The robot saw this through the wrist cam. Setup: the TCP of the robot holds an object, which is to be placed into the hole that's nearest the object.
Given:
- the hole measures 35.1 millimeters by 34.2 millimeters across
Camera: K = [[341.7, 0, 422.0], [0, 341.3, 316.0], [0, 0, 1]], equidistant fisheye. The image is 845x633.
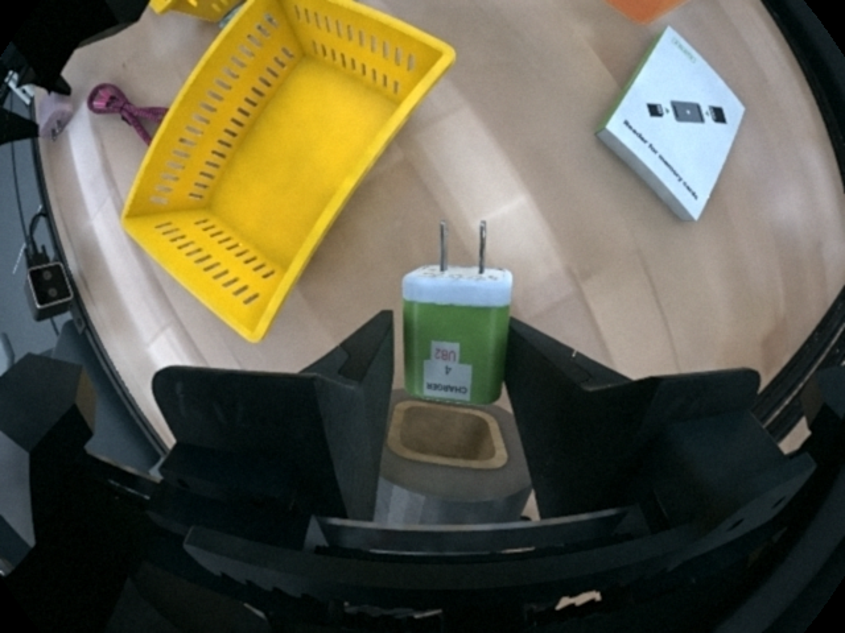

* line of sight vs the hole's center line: 59°
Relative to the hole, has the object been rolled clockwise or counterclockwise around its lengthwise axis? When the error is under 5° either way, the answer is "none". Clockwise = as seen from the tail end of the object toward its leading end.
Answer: clockwise
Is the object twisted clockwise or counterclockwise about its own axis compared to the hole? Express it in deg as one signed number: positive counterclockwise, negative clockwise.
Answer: -13
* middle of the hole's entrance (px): (447,431)
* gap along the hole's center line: 20.6 mm
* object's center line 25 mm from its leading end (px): (459,315)
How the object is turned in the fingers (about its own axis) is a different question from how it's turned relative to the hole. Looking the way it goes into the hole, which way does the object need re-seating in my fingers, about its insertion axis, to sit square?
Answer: Counterclockwise
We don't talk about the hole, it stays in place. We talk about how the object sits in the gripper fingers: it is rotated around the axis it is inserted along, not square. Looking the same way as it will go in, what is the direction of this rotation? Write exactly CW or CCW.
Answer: CW
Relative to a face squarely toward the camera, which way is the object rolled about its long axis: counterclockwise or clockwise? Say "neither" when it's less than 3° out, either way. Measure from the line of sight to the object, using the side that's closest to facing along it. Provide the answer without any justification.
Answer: clockwise
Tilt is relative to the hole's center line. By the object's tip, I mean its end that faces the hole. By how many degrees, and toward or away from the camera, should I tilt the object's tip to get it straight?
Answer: 5 degrees, toward the camera.
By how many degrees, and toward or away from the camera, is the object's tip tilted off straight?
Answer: 5 degrees, away from the camera.
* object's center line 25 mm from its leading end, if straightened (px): (470,315)
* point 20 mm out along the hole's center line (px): (458,384)
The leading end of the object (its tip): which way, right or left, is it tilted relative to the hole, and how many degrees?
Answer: Right, 8°
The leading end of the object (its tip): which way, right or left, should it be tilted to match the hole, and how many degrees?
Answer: Left, 8°
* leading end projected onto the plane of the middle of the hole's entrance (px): (445,431)
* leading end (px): (456,382)
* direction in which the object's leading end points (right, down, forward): [0.00, 0.96, 0.28]
